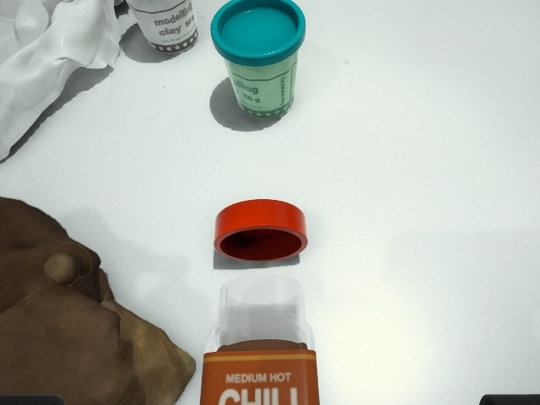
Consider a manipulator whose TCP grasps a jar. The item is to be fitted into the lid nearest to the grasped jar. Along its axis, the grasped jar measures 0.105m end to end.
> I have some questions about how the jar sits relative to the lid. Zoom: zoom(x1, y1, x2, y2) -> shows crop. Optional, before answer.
zoom(90, 105, 390, 405)
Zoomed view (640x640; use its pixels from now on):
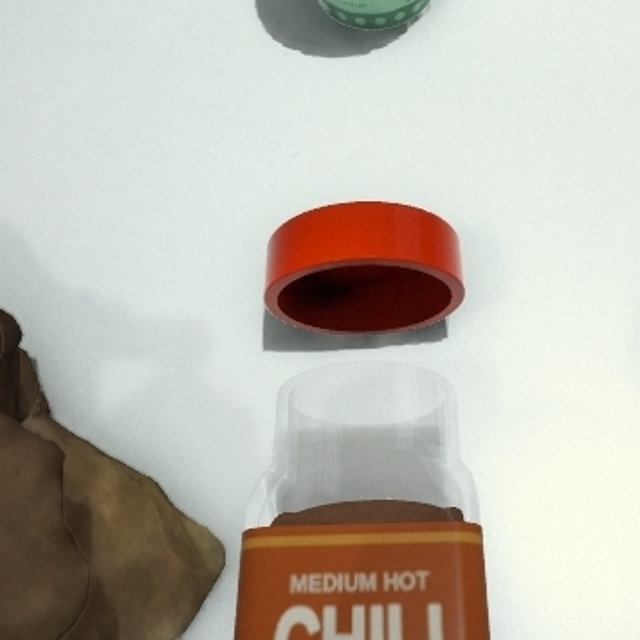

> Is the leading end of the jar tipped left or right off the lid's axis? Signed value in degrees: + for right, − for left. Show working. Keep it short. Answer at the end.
Leading end at [367, 396]
30 mm back along its center line: [367, 546]
If it were straight, that would be at [370, 548]
The difference has a component of 3.2 px left
At about 5.19 px/mm, that's 3.2 / 5.19 = 0.6 mm
Its rear end leans asin(0.6 / 30) = 1° that way, so its leading end points right
So: 1

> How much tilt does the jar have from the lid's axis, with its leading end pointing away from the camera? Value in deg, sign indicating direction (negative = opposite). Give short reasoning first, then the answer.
If it were straight, the jar would be seen about 75° from end-on
It's seen about 69° from end-on
Its rear end leans 75 - 69 = 6° closer to the camera, so its leading end points farther from the camera
So: 6

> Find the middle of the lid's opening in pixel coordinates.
[364, 300]

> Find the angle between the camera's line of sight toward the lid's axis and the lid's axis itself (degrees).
68°

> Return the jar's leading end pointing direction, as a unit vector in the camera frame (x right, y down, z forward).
[-0.01, -0.83, 0.56]

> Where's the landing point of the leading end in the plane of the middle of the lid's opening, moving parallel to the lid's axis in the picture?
[365, 304]

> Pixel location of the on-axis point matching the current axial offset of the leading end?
[366, 393]
